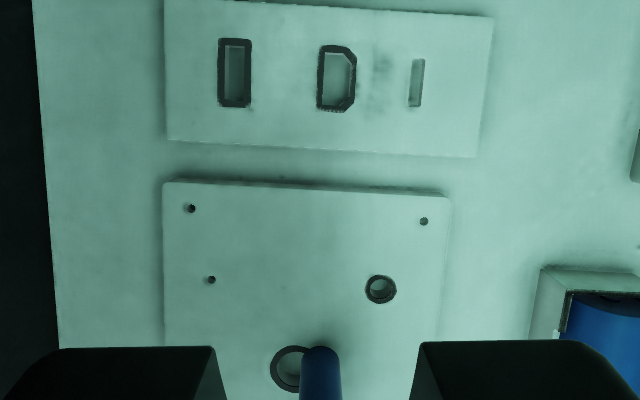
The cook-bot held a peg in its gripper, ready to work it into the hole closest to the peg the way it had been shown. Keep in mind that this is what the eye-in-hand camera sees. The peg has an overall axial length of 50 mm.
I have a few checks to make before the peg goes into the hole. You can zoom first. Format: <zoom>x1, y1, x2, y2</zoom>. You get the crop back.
<zoom>240, 260, 380, 400</zoom>
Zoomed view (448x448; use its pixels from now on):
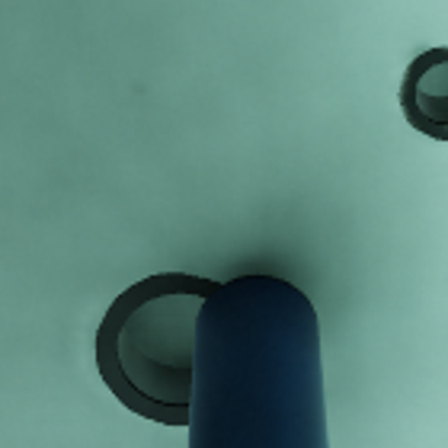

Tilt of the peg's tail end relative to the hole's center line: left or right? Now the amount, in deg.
0 deg

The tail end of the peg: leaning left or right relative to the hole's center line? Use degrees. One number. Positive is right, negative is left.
0

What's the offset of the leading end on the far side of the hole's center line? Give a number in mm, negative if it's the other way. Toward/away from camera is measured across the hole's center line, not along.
-5

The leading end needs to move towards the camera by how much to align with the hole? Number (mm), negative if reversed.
-5
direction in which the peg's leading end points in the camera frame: [-0.01, -0.20, 0.98]
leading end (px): (256, 329)
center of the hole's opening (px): (180, 351)
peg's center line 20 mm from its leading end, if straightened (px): (258, 429)
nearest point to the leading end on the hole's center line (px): (180, 358)
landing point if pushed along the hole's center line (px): (256, 321)
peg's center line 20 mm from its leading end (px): (258, 425)
